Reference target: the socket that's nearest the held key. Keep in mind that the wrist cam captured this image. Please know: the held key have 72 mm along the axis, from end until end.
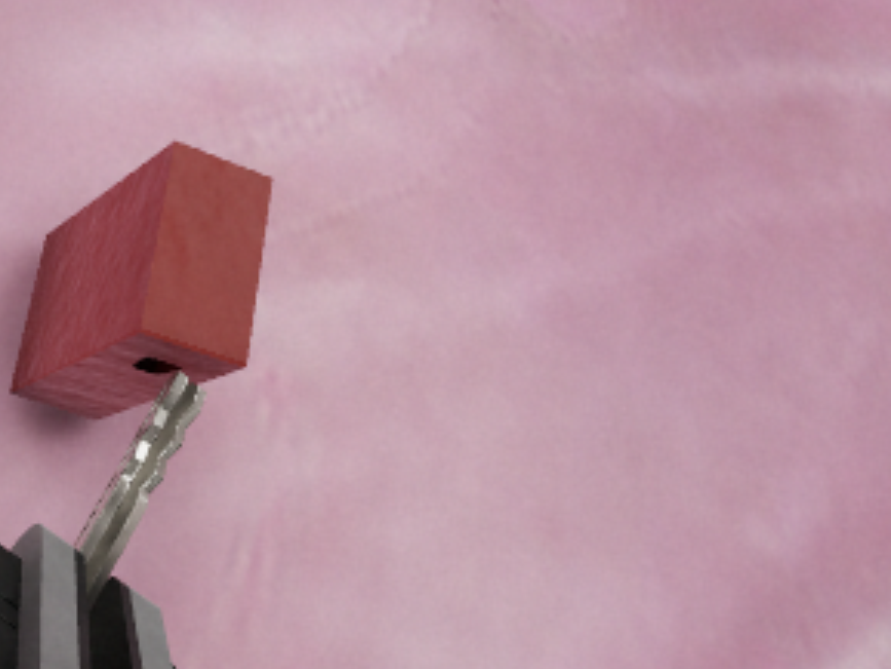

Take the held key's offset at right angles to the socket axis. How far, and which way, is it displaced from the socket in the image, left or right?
4.9 mm right

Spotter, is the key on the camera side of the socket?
Yes

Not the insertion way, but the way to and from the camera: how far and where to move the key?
6.5 mm farther from the camera

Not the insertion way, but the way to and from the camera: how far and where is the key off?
6.5 mm too close to the camera

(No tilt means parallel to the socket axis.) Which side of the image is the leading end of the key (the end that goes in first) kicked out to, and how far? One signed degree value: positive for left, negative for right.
-19°
